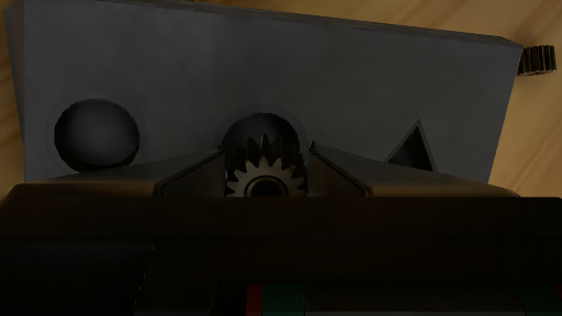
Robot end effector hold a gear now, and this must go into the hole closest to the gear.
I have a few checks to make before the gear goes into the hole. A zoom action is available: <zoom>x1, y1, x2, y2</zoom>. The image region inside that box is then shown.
<zoom>160, 40, 330, 210</zoom>
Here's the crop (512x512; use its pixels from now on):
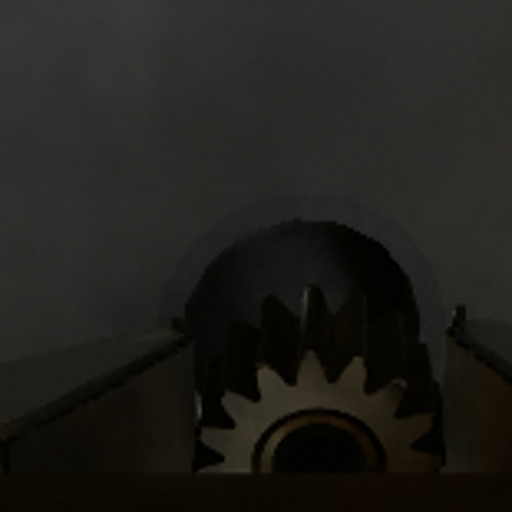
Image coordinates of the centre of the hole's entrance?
(302, 334)
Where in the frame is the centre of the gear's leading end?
(321, 392)
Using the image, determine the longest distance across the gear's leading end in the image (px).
234
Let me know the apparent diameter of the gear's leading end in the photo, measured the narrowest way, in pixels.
210
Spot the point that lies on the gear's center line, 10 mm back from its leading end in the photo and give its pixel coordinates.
(319, 450)
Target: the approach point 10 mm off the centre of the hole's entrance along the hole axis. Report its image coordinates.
(316, 377)
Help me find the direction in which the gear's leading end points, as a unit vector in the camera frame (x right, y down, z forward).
[0.00, -0.41, 0.91]
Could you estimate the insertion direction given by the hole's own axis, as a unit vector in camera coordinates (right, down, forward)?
[-0.15, -0.35, 0.92]
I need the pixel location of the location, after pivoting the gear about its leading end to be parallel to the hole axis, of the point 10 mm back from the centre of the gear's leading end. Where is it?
(338, 442)
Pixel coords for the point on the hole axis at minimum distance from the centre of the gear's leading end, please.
(322, 392)
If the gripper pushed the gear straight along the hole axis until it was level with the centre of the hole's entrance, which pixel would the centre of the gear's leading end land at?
(302, 334)
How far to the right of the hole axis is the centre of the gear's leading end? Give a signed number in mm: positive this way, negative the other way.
0
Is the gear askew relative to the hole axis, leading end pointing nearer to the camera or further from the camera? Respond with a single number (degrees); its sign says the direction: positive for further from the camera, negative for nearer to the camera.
-0.9
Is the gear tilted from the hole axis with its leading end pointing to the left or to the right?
right
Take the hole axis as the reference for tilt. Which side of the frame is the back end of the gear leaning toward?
Left
